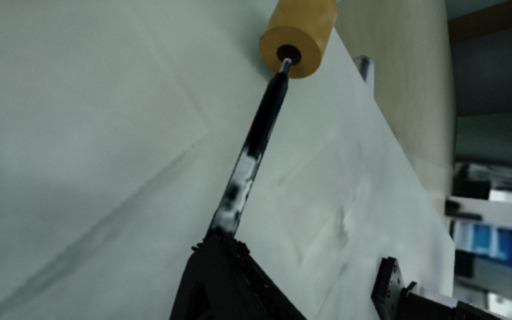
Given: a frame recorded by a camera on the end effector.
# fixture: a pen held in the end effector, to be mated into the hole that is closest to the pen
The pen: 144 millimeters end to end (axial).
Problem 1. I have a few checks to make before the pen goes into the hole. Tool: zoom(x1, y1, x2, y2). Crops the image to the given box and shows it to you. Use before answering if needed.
zoom(230, 10, 330, 110)
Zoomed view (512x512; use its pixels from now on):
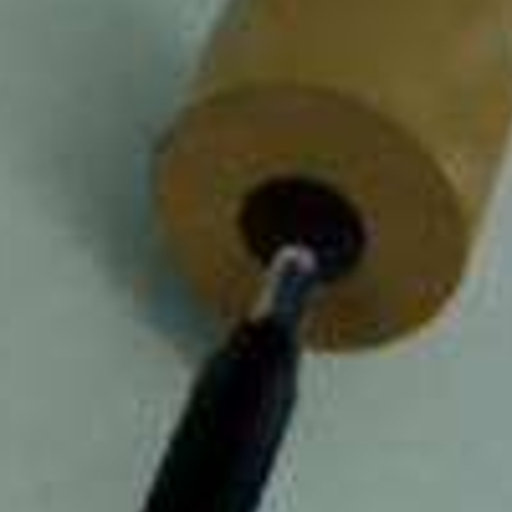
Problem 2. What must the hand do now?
It's lined up and straight, so guide it straight in.
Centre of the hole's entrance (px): (301, 233)
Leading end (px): (295, 264)
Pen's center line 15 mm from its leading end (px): (252, 375)
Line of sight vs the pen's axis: 46.2°
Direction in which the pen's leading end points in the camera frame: [0.33, -0.89, 0.32]
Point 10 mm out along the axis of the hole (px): (273, 304)
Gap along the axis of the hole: 6 mm
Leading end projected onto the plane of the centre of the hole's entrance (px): (311, 224)
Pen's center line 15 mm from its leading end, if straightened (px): (250, 375)
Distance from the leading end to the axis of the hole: 2 mm
